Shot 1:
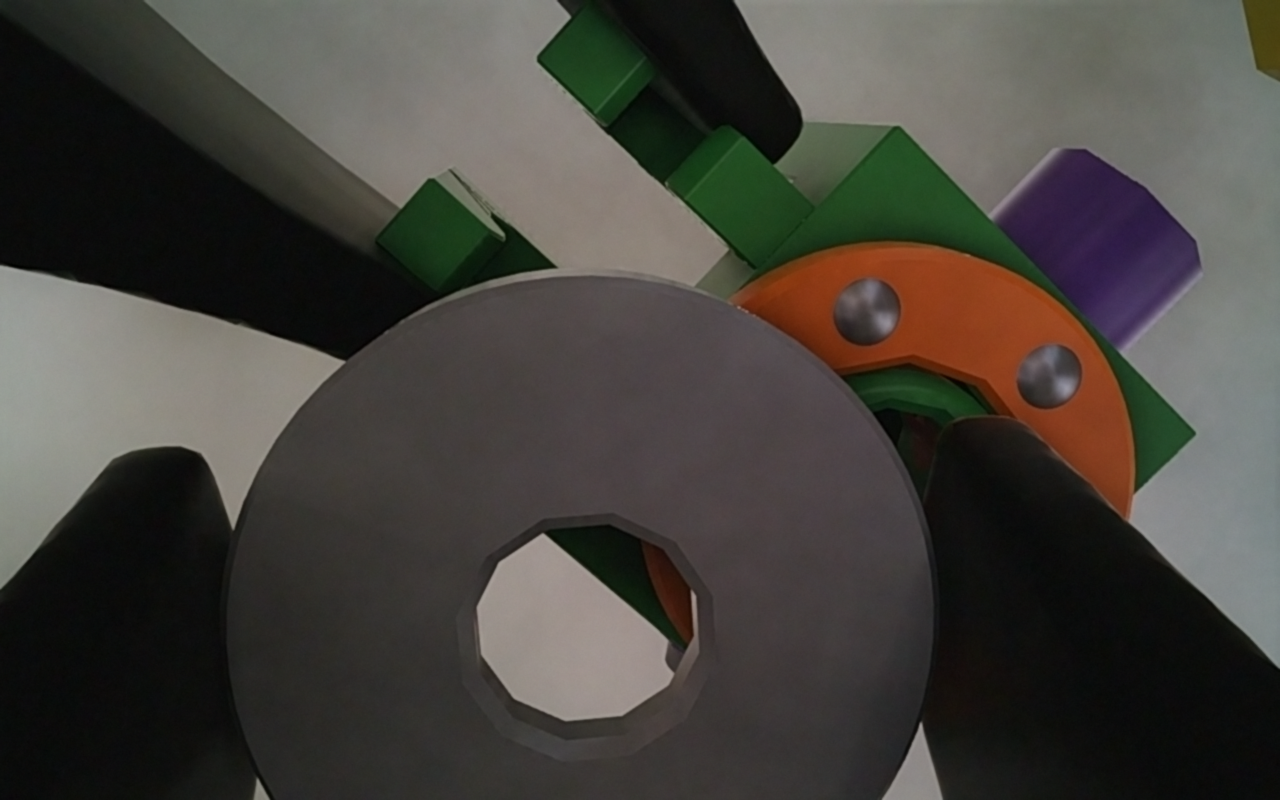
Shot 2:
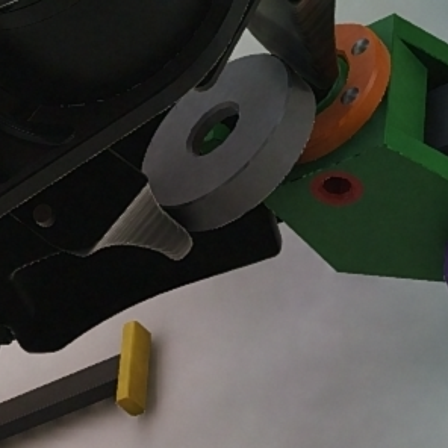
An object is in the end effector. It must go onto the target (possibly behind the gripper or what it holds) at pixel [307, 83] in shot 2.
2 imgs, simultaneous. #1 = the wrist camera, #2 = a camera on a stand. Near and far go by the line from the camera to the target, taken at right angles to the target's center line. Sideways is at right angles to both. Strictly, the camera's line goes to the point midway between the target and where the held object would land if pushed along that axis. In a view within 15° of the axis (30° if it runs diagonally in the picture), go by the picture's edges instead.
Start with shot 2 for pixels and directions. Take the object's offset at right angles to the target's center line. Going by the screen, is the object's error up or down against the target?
The error is down on the screen.
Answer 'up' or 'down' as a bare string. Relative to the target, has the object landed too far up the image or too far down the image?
down
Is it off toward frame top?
No
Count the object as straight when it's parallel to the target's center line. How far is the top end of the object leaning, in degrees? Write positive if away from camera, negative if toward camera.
+4°
